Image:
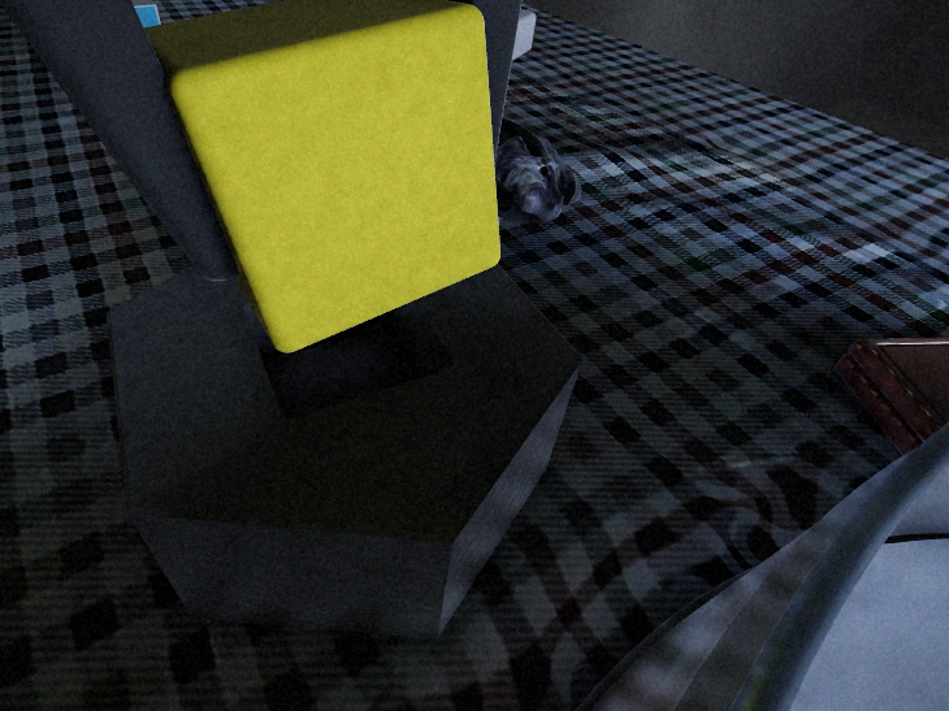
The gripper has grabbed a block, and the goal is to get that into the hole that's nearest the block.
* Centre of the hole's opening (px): (345, 333)
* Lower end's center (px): (353, 260)
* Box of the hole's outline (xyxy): [241, 269, 457, 420]
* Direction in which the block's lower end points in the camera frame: [0.10, 0.77, 0.63]
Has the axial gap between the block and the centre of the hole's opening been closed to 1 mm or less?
No
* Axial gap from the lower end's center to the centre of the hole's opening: 0.030 m
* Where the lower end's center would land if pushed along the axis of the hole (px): (361, 411)
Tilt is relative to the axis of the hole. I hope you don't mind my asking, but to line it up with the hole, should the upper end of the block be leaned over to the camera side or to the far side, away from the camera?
Camera side
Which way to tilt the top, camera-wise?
Toward the camera.
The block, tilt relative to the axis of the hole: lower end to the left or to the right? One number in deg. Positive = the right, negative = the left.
9
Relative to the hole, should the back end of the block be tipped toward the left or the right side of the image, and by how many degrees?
Toward the right side, 9 degrees
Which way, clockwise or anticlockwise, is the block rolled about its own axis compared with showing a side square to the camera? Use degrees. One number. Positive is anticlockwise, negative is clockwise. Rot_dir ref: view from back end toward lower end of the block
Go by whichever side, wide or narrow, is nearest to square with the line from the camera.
16
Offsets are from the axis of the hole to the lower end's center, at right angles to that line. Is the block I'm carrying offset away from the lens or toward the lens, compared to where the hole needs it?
It's offset toward the lens.
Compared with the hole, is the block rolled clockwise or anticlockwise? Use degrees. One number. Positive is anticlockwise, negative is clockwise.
5
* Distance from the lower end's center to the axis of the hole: 0.019 m
